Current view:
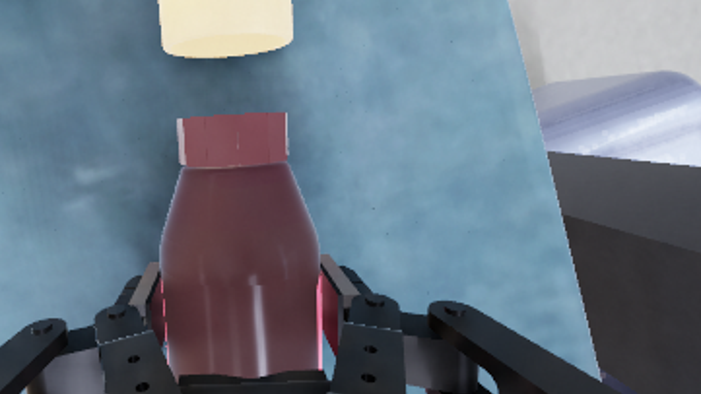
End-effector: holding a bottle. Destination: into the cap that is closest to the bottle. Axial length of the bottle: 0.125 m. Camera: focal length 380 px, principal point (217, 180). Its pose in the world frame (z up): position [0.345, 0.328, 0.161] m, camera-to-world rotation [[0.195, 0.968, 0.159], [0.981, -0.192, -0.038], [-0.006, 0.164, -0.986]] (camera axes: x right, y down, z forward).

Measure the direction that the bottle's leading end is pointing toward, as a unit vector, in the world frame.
[-0.99, 0.14, -0.02]
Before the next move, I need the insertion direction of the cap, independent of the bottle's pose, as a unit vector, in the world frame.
[-0.99, 0.13, 0.00]
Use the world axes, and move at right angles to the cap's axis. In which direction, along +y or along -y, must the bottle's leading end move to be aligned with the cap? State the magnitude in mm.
0.0 mm
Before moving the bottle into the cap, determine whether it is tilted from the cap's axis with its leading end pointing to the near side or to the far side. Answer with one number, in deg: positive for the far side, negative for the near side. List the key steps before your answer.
If it were straight, the bottle would be seen about 90° from end-on
It's seen about 88° from end-on
Its tail end leans 90 - 88 = 2° to the near side, so its leading end points to the far side
Answer: 2
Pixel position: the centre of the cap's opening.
(227, 46)
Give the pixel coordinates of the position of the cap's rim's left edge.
(170, 51)
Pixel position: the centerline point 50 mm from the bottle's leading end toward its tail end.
(239, 257)
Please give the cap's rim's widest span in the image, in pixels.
115 px
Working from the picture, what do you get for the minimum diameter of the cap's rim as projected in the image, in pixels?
21 px
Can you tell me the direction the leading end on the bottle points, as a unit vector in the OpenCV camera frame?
[-0.06, -0.99, -0.14]
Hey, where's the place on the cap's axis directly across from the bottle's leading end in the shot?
(231, 115)
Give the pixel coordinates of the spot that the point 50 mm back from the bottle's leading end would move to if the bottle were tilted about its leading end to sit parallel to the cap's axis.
(240, 256)
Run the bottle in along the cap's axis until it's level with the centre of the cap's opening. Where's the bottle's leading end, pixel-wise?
(227, 45)
